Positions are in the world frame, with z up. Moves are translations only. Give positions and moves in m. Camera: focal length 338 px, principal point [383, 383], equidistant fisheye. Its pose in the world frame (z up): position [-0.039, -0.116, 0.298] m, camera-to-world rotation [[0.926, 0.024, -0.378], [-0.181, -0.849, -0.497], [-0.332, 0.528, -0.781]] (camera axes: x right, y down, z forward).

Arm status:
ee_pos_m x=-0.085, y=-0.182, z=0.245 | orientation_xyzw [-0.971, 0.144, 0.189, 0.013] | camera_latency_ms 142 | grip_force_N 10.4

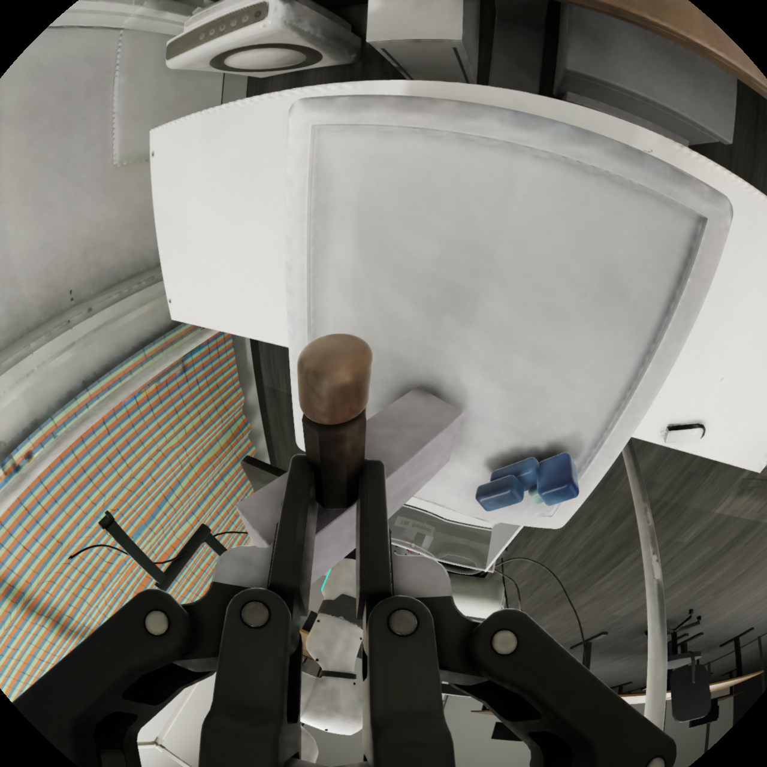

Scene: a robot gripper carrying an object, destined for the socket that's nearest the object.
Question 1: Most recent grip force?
10.4 N
